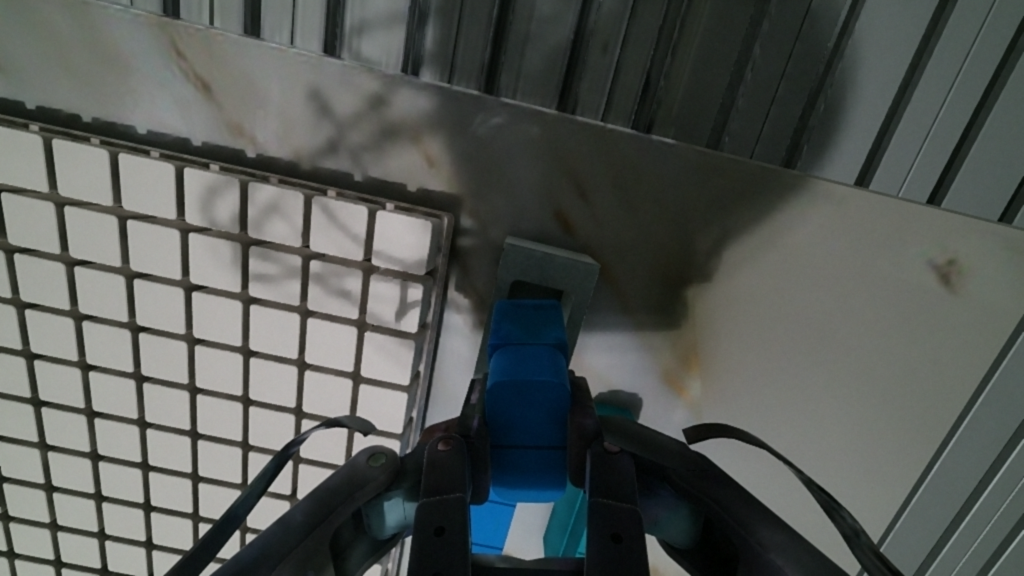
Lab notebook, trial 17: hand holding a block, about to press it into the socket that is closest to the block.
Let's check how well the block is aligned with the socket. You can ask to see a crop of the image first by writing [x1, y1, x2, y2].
[390, 180, 680, 470]
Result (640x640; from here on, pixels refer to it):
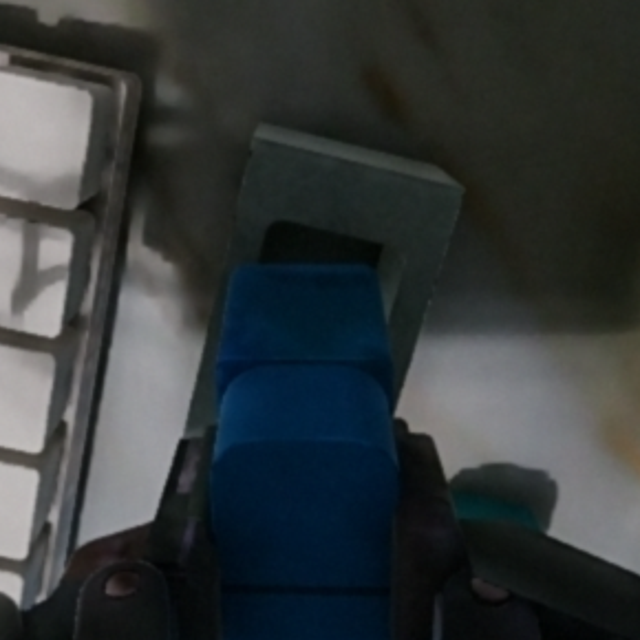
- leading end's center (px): (304, 388)
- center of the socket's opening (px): (305, 359)
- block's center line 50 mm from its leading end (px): (305, 558)
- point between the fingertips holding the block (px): (305, 479)
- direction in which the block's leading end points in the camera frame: [0.04, -0.39, 0.92]
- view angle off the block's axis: 35 degrees
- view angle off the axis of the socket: 23 degrees
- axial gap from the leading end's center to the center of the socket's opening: 10.9 mm
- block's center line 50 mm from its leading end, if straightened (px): (309, 520)
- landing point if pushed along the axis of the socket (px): (304, 369)
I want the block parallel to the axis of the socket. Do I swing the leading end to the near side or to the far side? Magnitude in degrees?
far side, 9 degrees
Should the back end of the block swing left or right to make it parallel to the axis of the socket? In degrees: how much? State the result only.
right, 1 degree
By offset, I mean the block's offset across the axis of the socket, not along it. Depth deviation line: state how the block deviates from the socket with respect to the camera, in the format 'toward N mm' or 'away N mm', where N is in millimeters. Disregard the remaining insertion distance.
away 2.6 mm
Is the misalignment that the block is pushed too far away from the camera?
Yes
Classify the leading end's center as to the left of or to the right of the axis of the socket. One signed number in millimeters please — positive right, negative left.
-0.3
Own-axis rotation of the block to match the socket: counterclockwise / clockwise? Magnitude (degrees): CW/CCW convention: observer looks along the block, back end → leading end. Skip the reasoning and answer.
clockwise, 15 degrees
